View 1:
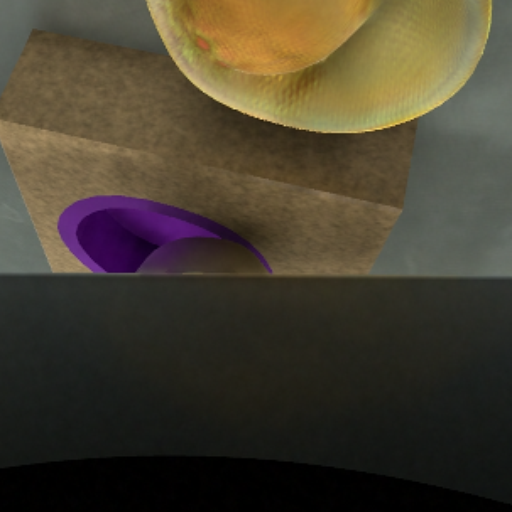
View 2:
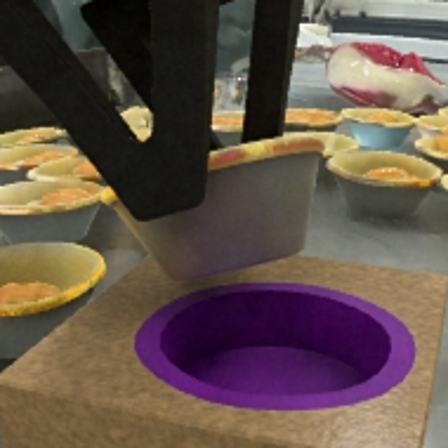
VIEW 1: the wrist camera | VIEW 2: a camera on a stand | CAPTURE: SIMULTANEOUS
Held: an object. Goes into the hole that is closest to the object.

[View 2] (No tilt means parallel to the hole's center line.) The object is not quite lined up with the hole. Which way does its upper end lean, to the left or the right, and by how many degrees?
To the left, 14°

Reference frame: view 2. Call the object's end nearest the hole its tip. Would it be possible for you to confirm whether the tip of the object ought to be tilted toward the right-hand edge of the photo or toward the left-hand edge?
It ought to be tilted toward the left-hand edge.

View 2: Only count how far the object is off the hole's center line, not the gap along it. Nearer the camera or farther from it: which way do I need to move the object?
Nearer the camera.

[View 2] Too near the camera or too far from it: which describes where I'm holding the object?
Too far from it.

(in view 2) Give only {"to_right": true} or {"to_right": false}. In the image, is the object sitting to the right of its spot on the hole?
{"to_right": false}

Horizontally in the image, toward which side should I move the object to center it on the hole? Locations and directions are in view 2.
The right.

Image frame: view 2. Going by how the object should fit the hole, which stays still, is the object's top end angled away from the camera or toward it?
The top end is angled 20 degrees away from the camera.

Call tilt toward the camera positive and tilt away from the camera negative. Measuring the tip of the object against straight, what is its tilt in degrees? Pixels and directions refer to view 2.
+20°

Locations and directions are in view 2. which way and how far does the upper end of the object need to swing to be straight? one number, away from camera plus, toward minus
-20°
